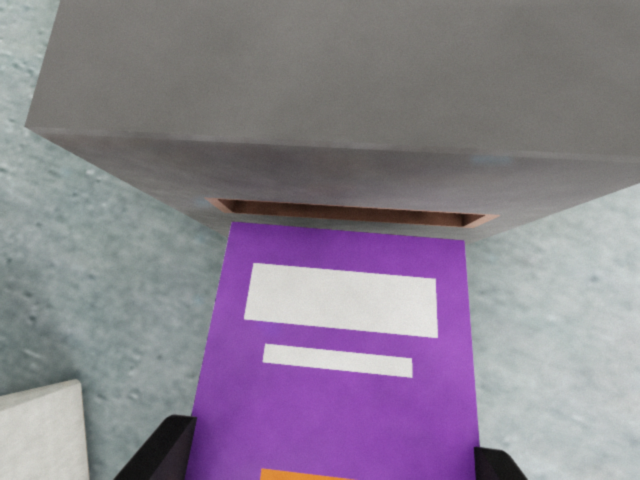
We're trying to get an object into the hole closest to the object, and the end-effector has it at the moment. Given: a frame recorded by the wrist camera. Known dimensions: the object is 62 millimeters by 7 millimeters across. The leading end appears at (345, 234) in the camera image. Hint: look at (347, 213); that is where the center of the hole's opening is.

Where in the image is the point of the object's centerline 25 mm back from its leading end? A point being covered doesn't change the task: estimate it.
(338, 328)
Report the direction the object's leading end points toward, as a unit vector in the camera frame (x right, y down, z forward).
[0.09, -0.94, 0.32]
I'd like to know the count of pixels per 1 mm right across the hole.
3.7
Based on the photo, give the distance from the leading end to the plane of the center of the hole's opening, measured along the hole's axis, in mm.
6
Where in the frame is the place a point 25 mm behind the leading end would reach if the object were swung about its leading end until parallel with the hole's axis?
(339, 328)
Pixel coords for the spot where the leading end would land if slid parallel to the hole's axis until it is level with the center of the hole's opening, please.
(346, 215)
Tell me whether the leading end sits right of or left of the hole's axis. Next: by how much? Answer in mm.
0 mm
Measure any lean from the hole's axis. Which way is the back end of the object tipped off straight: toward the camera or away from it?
The back end is tipped toward the camera.
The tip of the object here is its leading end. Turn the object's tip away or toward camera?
toward
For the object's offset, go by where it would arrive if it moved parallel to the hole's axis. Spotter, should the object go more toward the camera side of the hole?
Yes
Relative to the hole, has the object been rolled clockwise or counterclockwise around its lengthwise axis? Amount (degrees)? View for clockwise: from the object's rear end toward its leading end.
0°
